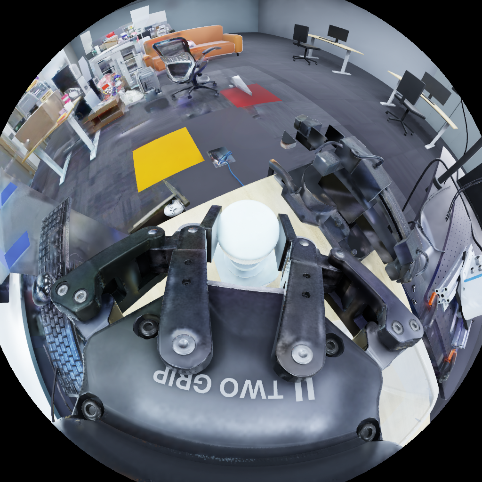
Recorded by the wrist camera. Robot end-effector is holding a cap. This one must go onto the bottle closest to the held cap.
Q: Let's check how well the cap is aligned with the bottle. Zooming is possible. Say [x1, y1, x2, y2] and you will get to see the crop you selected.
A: [200, 190, 300, 290]
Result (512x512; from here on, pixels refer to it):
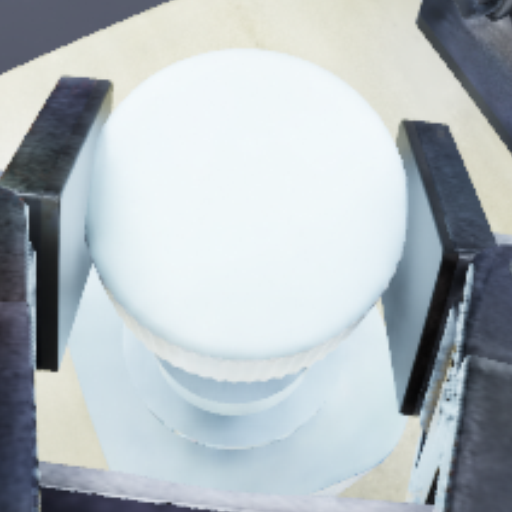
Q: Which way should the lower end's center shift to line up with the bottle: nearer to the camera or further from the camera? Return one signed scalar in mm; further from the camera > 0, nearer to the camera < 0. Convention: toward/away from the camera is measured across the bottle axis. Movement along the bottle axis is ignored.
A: -5.8
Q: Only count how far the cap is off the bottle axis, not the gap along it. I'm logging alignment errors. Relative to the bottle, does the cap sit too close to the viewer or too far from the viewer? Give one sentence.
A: It sits too far from the viewer.
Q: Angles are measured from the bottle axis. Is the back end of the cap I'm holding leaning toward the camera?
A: Yes.
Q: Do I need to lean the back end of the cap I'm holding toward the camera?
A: No.
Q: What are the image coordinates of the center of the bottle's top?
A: (235,316)
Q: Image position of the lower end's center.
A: (241,238)
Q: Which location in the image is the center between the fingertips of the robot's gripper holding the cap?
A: (245,163)
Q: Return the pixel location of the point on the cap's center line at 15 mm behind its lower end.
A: (245,207)
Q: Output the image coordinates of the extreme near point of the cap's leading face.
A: (235,383)
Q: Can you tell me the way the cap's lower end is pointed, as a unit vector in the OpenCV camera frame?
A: [0.00, 0.23, 0.97]
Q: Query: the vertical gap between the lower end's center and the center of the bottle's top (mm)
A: 20.3
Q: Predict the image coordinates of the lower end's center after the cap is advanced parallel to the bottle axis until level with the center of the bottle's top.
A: (239,282)
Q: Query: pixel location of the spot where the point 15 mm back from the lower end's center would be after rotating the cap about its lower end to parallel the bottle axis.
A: (243,196)
